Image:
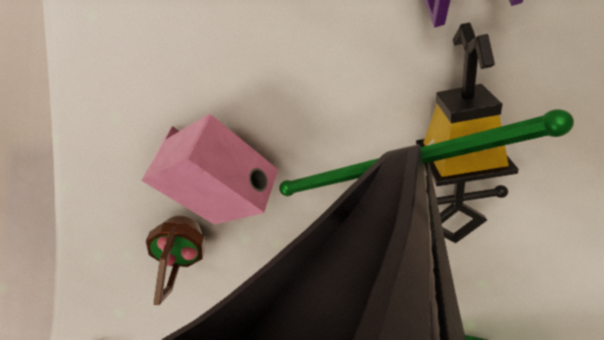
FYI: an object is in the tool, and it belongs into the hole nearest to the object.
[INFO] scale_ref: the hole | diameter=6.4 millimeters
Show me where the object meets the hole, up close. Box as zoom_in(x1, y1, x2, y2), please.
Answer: zoom_in(240, 120, 380, 260)
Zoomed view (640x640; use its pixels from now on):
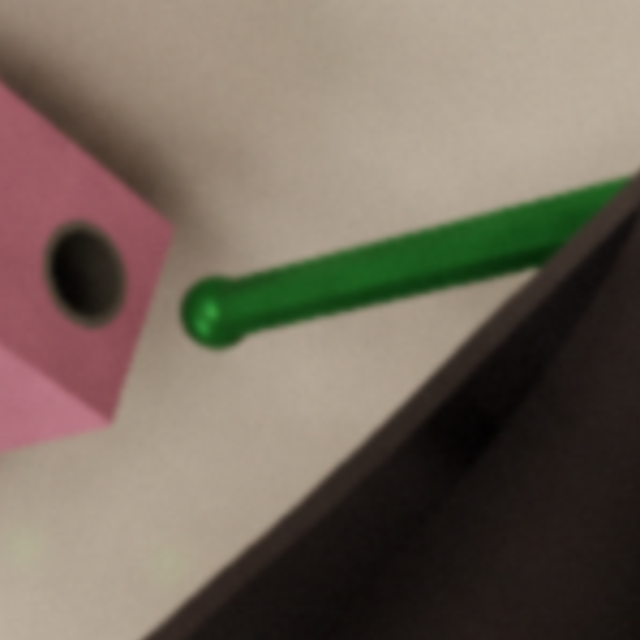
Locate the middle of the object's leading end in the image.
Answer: (190, 318)
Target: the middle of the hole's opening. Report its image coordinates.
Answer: (85, 273)
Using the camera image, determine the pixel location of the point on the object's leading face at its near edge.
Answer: (169, 326)
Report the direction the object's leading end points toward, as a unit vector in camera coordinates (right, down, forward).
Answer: [-0.75, 0.21, 0.63]
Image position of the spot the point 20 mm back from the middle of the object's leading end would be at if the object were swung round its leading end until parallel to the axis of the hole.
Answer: (406, 257)
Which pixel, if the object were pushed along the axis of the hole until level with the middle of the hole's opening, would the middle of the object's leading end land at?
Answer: (155, 328)
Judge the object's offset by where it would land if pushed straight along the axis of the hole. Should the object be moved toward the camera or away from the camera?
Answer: toward the camera
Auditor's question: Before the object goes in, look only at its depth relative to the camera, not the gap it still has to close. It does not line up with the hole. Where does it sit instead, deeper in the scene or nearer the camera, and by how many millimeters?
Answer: Deeper in the scene, 5 mm
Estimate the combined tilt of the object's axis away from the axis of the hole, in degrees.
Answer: 1.5
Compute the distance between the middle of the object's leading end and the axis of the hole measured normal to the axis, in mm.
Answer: 7
